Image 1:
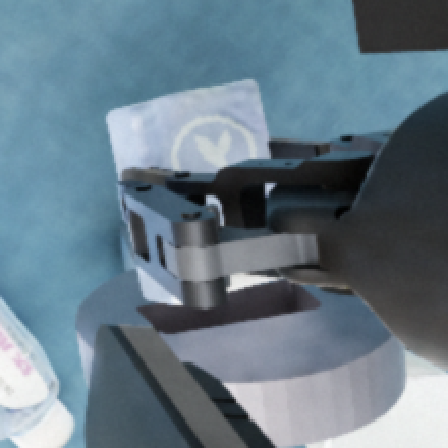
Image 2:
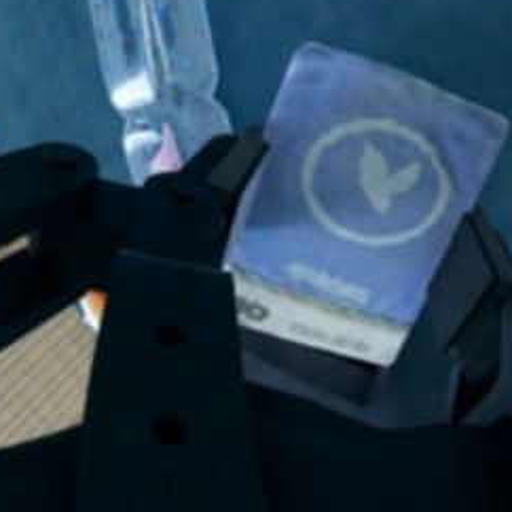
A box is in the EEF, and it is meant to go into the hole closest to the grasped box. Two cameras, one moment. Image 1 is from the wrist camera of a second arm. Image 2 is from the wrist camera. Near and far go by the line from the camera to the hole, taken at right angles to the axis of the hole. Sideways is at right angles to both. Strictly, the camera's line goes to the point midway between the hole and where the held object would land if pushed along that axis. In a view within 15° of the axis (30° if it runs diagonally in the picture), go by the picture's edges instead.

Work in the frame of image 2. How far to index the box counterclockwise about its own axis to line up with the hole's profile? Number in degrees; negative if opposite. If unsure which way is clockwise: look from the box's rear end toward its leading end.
-13.7

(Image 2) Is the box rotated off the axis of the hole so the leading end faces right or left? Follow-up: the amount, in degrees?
0.8° left

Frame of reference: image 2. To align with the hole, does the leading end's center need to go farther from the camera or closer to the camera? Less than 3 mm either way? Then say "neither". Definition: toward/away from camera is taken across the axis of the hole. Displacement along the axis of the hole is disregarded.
neither

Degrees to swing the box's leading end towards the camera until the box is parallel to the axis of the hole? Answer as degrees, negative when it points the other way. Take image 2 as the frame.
-15.8
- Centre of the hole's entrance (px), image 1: (227, 307)
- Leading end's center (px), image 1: (225, 290)
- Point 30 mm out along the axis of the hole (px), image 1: (217, 233)
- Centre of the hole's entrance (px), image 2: (295, 336)
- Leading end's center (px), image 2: (300, 324)
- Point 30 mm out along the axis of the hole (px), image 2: (321, 274)
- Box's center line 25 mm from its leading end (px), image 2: (330, 256)
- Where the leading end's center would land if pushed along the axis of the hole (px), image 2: (295, 337)
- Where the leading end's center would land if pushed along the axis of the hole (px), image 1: (227, 307)

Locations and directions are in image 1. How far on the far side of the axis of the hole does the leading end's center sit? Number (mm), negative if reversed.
0

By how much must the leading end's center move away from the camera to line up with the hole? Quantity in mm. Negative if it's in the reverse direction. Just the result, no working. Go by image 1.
0
